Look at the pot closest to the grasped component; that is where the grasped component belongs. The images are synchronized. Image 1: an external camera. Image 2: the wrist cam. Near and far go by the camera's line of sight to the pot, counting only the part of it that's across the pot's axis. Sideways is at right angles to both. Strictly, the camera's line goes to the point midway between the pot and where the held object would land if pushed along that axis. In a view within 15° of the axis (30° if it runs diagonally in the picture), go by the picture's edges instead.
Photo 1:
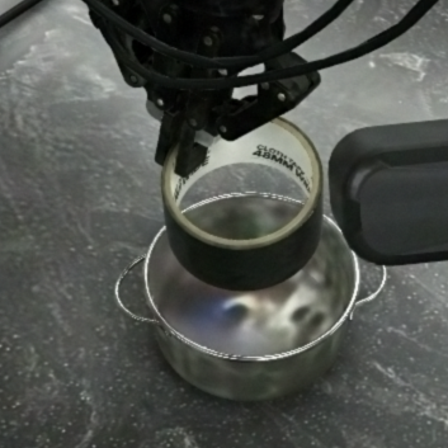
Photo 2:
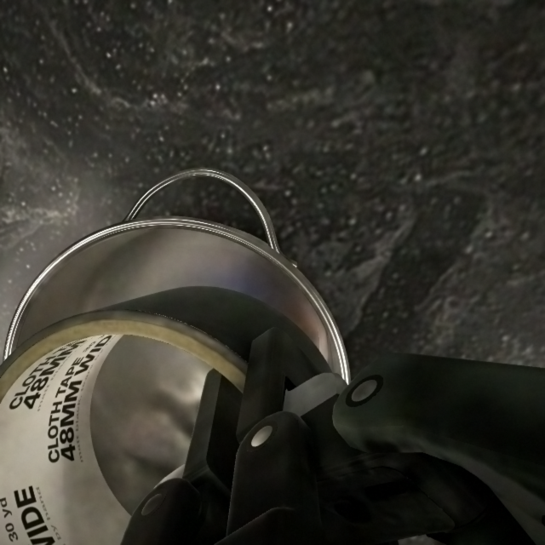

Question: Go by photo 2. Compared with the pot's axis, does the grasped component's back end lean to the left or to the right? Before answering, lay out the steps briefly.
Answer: Leading end at (204,430)
30 mm back along its center line: (162,470)
If it were straight, that would be at (183,483)
The difference has a component of 24.8 px to the left
At about 3.97 px/mm, that's 24.8 / 3.97 = 6.2 mm
Its back end leans asin(6.2 / 30) = 12° that way, so its leading end points to the right
Answer: Left
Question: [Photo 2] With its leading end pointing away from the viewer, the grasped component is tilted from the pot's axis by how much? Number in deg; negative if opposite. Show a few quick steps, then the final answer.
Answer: If it were straight, the grasped component would be seen about 28° from end-on
It's seen about 28° from end-on
Its back end leans 28 - 28 = 0°
Answer: 0
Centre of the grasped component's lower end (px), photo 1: (244,222)
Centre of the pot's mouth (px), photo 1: (251,272)
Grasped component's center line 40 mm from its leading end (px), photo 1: (241,185)
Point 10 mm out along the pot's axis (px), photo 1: (251,261)
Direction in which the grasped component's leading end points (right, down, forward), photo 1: [0.06, 0.45, 0.89]
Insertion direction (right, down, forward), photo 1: [0.01, 0.63, 0.78]
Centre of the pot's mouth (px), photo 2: (172,393)
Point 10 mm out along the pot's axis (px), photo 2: (165,405)
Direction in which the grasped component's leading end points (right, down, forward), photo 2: [0.24, -0.07, 0.97]
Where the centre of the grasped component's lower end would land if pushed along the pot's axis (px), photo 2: (217,396)
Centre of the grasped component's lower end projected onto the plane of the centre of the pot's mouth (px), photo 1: (243,252)
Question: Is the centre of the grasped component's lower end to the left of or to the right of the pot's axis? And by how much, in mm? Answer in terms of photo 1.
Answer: Left, 4.4 mm
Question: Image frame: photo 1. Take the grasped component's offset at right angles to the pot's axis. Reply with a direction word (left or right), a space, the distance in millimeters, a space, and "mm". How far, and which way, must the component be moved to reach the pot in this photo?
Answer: right 4.4 mm
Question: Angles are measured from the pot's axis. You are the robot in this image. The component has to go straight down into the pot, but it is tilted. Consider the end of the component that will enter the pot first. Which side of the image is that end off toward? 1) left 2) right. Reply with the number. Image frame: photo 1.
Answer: 2
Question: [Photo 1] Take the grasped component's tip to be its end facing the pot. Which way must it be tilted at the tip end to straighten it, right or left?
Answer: left
